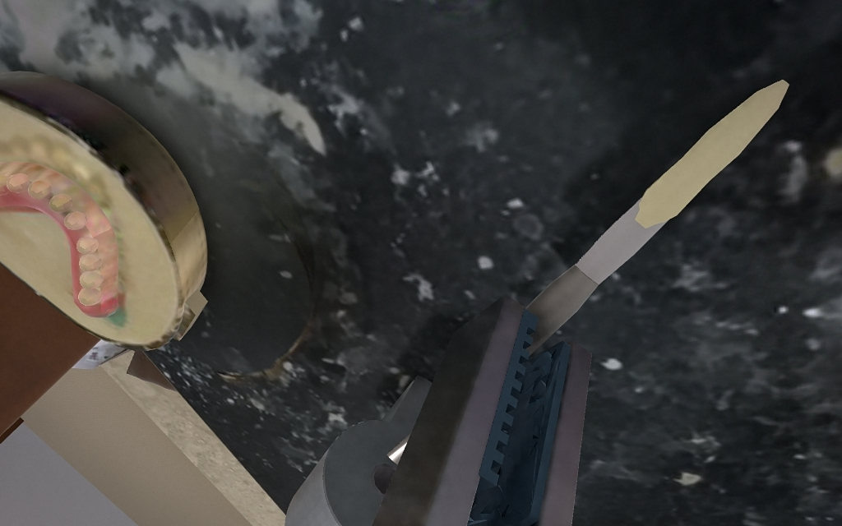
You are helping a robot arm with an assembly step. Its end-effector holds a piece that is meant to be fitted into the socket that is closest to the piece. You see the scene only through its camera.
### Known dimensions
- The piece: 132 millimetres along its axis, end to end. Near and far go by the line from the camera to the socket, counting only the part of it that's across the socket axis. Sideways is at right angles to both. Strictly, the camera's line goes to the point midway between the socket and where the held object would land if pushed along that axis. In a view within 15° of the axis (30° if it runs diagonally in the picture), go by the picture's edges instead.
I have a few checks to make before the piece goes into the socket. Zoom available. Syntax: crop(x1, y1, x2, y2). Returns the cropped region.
crop(290, 386, 430, 526)
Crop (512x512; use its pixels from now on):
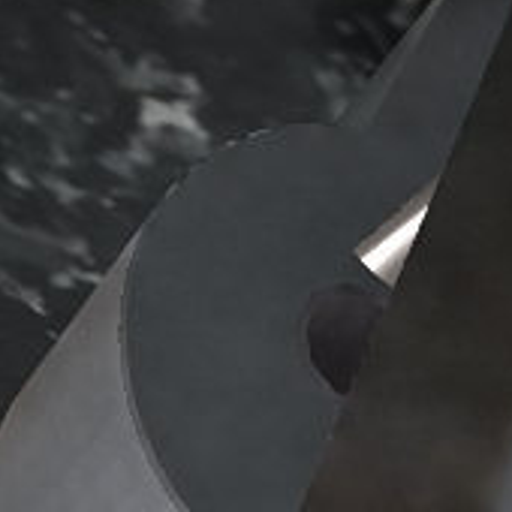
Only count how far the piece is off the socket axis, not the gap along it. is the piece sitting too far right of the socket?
no
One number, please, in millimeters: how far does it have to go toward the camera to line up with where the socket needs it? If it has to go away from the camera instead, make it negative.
-8.5 mm
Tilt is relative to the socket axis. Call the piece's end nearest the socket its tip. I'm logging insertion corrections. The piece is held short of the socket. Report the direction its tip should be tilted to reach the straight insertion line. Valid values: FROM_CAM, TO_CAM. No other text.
FROM_CAM
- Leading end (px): (381, 271)
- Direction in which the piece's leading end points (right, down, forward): [-0.57, 0.70, 0.43]
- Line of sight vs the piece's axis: 47.5°
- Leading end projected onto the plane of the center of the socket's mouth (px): (276, 384)
